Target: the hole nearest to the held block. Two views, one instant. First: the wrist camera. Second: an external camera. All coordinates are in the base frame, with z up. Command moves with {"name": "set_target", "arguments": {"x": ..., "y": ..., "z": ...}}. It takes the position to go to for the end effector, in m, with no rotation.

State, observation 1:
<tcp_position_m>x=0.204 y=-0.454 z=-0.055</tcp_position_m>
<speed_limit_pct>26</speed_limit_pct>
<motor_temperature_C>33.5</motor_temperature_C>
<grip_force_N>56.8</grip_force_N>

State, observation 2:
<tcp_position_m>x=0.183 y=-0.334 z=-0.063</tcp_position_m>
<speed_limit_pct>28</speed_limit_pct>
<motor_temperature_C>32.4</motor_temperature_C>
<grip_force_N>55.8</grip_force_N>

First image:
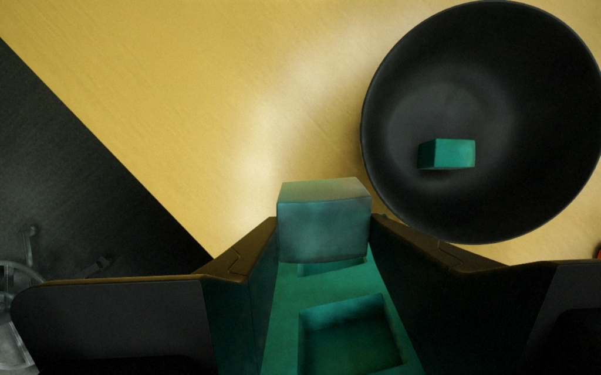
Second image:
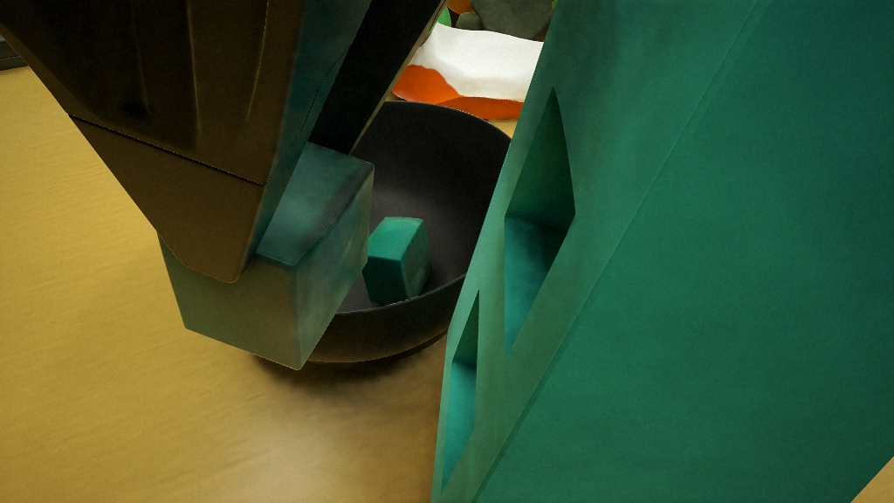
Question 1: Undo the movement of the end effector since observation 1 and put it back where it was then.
{"name": "set_target", "arguments": {"x": 0.204, "y": -0.454, "z": -0.055}}
